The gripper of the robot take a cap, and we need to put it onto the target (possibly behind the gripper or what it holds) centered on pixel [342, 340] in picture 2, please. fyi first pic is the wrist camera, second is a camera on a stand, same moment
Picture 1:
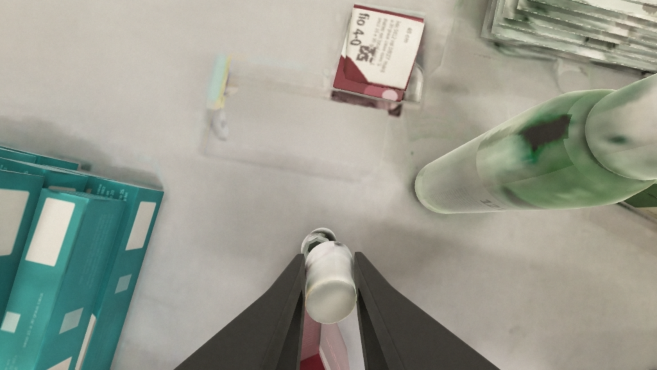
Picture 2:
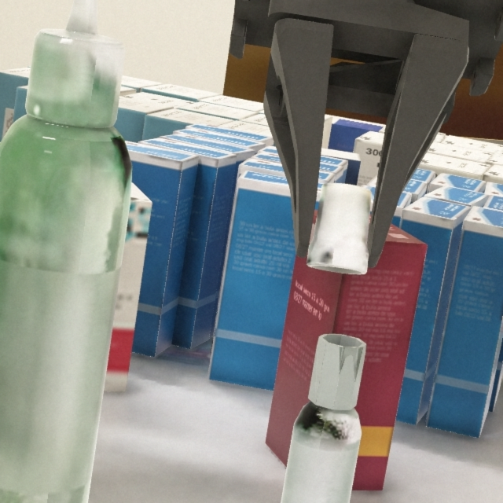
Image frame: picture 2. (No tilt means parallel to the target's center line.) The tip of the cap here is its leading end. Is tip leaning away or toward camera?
toward
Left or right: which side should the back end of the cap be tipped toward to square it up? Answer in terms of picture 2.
Right
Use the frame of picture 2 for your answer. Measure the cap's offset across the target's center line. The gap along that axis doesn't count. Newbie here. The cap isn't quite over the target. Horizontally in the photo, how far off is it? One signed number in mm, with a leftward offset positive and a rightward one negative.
+7 mm
